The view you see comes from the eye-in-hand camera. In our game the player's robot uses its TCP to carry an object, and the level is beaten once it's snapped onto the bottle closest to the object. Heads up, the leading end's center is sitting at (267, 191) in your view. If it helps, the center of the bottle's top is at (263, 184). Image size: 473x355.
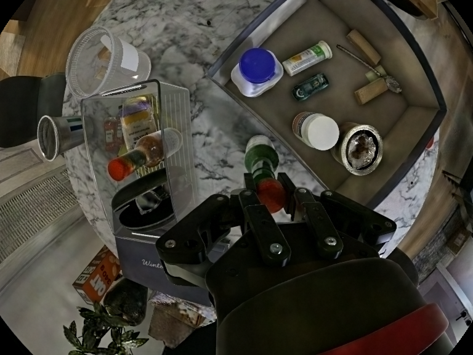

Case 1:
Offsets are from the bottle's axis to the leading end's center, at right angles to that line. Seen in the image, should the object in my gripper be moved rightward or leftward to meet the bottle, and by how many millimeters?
Leftward, 3 mm
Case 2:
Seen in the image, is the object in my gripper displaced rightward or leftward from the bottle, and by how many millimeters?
Rightward, 3 mm
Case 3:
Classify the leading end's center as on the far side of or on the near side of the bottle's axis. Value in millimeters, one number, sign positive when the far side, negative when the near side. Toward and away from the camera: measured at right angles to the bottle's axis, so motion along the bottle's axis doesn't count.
-4
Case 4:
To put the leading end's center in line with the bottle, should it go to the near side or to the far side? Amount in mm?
Far side, 4 mm
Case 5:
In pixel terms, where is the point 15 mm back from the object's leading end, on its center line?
(271, 200)
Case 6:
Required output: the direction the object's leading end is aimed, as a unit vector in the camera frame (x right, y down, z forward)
[-0.05, -0.39, 0.92]
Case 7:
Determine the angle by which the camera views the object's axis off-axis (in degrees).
30°
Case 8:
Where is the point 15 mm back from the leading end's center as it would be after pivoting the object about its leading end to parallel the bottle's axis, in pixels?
(268, 199)
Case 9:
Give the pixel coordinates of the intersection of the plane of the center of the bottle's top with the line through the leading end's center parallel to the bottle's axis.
(266, 179)
